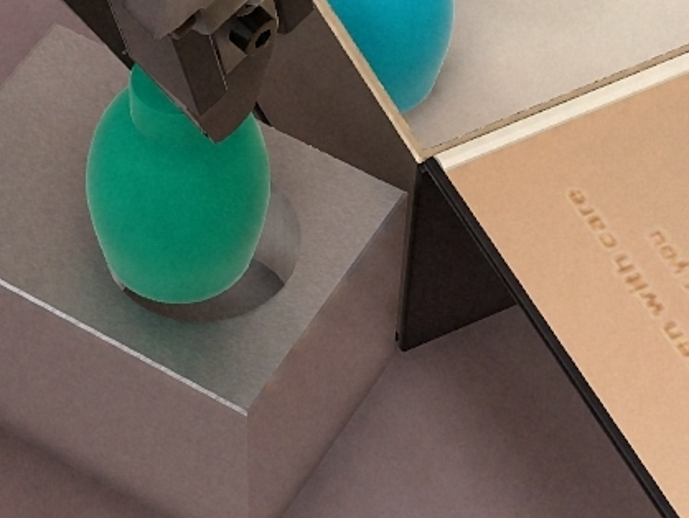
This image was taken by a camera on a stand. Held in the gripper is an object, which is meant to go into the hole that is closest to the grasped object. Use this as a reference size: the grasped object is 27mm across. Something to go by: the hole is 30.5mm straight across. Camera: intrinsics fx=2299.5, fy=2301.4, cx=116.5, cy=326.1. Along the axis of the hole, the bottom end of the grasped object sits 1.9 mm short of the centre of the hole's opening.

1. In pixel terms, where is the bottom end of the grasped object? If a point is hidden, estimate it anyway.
(178, 244)
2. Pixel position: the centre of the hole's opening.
(202, 239)
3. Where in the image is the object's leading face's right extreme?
(255, 241)
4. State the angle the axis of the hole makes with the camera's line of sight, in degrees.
35
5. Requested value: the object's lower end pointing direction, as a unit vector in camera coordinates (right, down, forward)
[0.03, 0.53, 0.85]
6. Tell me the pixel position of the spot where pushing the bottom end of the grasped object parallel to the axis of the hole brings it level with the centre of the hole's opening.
(179, 251)
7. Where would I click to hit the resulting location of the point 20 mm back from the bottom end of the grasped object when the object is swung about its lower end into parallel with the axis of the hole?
(174, 166)
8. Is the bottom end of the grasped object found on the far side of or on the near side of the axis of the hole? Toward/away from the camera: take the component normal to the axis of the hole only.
Near side
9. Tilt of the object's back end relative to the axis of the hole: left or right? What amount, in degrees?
1° right
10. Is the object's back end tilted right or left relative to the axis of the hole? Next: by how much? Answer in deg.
1° right
